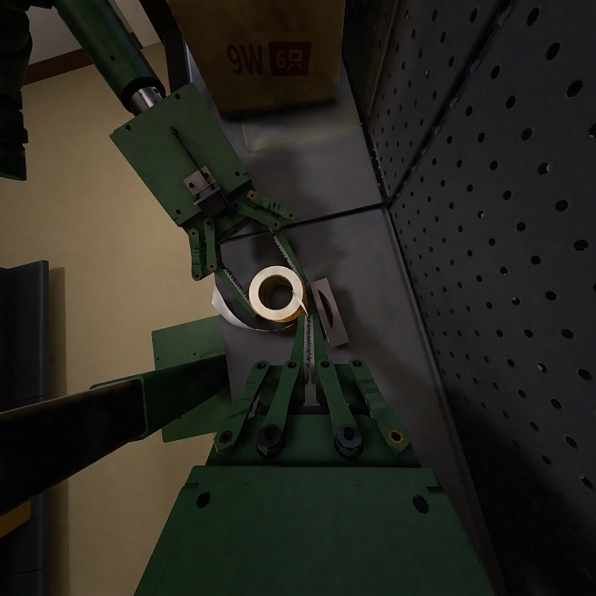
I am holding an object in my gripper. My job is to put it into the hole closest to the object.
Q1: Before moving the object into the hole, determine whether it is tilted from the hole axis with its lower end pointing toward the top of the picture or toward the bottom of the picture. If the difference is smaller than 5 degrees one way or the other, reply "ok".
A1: ok
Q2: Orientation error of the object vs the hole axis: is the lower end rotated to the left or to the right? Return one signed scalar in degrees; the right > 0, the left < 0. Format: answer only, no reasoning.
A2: -1
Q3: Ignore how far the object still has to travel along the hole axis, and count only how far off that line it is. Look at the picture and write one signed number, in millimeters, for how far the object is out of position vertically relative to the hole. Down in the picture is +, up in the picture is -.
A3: +15.8 mm
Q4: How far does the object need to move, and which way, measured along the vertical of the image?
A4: 15.8 mm toward the top
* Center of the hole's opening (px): (327, 307)
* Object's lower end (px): (305, 319)
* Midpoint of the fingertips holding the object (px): (309, 325)
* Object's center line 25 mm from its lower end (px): (304, 317)
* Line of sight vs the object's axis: 6 degrees
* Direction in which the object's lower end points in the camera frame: [0.08, 0.20, 0.98]
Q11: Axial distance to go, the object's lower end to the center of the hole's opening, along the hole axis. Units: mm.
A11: Can't tell exactly when looking along the axis: probably 13 to 41 mm. A side view would help.
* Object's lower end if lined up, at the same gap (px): (328, 305)
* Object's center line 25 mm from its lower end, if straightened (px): (304, 318)
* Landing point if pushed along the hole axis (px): (306, 320)
